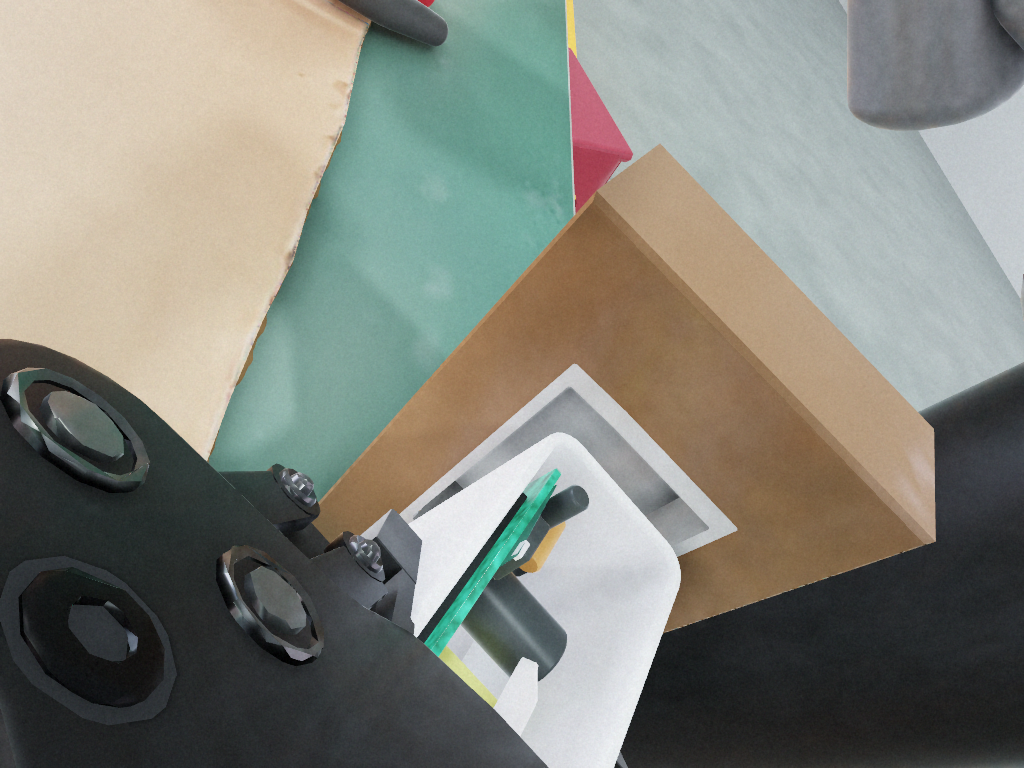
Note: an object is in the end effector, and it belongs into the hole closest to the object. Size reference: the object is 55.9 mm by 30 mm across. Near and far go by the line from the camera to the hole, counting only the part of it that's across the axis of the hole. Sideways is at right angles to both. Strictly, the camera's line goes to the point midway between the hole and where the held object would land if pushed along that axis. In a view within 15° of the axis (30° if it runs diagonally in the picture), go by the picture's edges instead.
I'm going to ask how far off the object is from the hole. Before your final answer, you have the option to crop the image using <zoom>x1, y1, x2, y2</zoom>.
<zoom>320, 240, 810, 730</zoom>
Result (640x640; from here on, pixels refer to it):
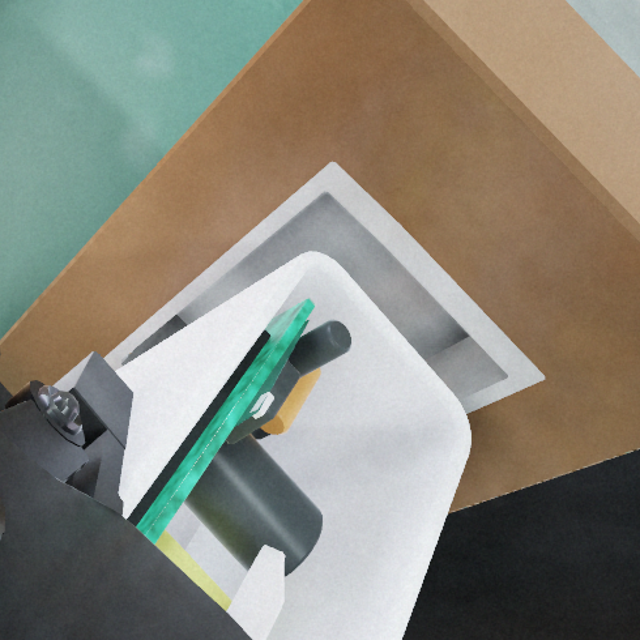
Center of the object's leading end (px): [255, 399]
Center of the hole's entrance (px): [283, 368]
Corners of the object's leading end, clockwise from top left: [93, 387], [323, 243], [474, 414], [207, 509]
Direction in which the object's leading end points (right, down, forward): [0.45, -0.49, 0.75]
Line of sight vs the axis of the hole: 51.1°
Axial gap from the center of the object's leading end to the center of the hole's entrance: 4.7 mm
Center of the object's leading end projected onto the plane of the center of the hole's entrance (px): [271, 376]
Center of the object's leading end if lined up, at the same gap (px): [268, 390]
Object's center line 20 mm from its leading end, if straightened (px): [178, 511]
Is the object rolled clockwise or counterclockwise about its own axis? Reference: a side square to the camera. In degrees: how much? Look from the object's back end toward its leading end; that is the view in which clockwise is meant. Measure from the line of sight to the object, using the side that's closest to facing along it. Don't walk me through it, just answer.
Clockwise, 19.7°
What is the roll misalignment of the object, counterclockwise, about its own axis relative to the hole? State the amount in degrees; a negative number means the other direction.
-4.3
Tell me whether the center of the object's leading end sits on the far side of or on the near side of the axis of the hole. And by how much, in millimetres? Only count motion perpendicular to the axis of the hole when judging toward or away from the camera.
Far side, 3.1 mm
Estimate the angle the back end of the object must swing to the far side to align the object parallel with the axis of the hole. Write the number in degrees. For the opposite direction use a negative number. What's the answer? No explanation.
1.2
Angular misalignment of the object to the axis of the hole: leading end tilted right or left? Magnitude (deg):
Left, 0.5°
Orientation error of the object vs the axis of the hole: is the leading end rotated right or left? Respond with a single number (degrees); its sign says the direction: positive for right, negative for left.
-0.5
